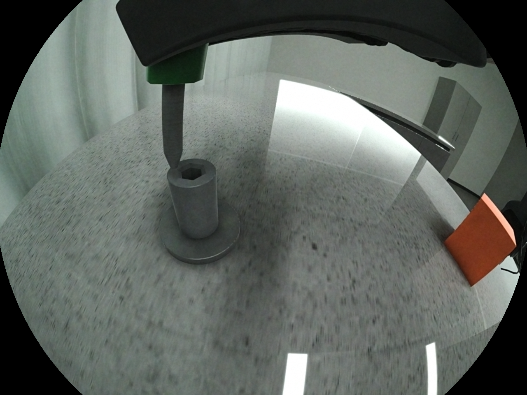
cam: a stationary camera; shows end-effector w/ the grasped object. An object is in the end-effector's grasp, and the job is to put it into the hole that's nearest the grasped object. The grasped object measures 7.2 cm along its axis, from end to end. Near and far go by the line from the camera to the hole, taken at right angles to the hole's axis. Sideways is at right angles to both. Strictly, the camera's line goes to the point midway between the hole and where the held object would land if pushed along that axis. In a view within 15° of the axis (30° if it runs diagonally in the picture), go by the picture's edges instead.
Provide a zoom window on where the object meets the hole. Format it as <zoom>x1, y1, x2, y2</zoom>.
<zoom>100, 90, 240, 230</zoom>
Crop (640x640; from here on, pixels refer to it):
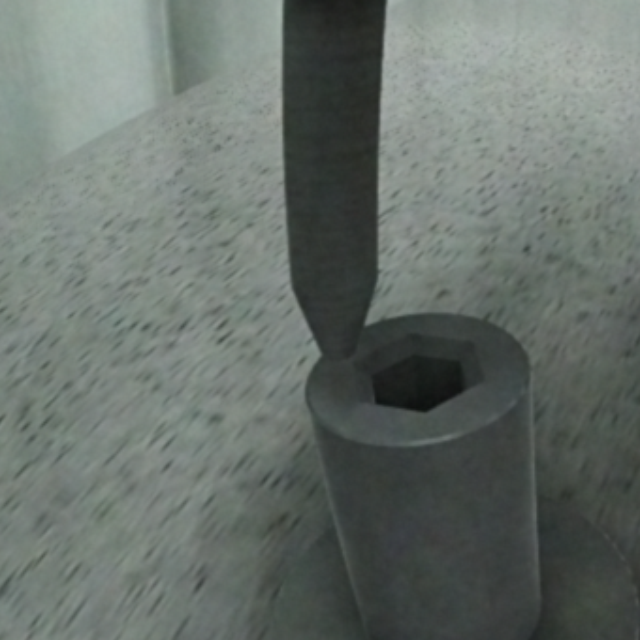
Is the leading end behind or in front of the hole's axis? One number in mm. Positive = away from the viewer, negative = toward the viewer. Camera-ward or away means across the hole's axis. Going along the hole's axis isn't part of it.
-6.8
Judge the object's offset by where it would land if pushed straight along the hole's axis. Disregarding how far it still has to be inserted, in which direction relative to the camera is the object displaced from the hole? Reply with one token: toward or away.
toward
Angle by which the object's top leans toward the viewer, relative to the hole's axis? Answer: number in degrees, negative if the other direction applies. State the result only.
+4.1
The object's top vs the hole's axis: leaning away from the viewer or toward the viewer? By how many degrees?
4.1° toward
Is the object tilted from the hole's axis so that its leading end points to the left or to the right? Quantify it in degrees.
4.3° left
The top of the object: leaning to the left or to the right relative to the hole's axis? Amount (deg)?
4.3° right
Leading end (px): x=339, y=352
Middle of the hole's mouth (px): x=417, y=369
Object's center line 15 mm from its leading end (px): x=331, y=184
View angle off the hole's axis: 56.6°
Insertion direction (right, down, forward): [-0.14, 0.74, 0.66]
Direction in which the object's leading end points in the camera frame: [-0.23, 0.70, 0.67]
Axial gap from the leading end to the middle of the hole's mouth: 7.5 mm
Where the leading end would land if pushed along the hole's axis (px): x=352, y=424
